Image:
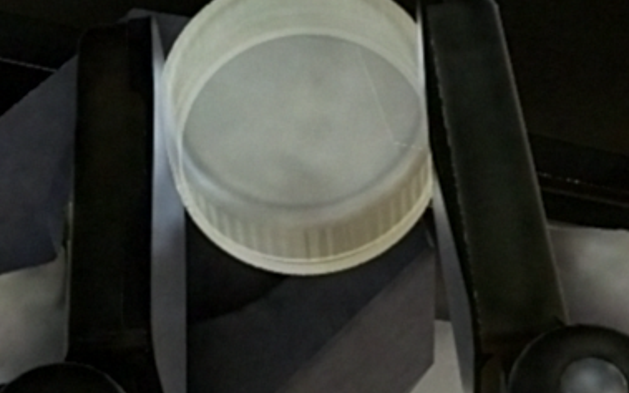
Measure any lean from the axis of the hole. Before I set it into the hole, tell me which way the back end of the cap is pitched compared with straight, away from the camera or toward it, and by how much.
Toward the camera by 9°
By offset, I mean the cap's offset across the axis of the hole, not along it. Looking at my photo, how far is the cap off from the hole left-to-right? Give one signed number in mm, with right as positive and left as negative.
+12.9 mm
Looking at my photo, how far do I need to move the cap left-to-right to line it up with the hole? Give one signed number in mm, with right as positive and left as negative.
-12.9 mm
